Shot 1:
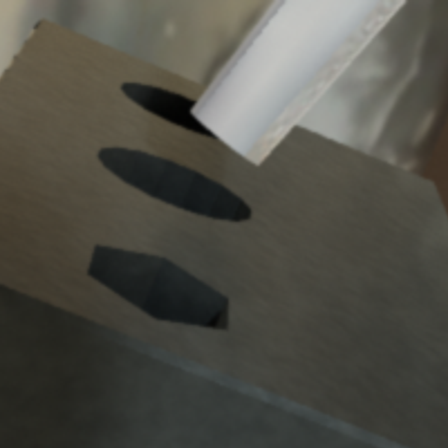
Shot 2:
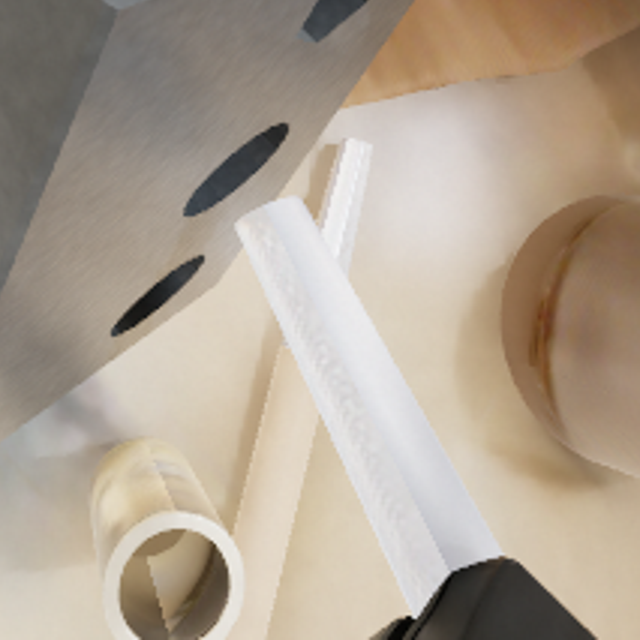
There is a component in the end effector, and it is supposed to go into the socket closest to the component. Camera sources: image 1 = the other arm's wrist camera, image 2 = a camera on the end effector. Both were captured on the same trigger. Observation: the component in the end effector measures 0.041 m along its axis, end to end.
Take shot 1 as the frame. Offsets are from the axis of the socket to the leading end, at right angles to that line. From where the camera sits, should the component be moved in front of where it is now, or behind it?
behind
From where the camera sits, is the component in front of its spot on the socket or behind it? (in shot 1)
in front
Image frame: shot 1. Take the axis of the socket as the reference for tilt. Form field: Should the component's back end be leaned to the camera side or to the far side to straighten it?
The back end should be leaned 6° to the camera side.
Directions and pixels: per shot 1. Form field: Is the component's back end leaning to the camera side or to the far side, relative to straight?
The back end leans 6° to the far side.
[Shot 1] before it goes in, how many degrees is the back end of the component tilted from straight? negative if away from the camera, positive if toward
-6°
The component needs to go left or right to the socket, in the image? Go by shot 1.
Left
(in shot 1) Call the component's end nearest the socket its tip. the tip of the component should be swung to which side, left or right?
right
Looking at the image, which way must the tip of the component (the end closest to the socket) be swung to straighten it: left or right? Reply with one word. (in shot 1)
right
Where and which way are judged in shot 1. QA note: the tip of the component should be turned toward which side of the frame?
Right
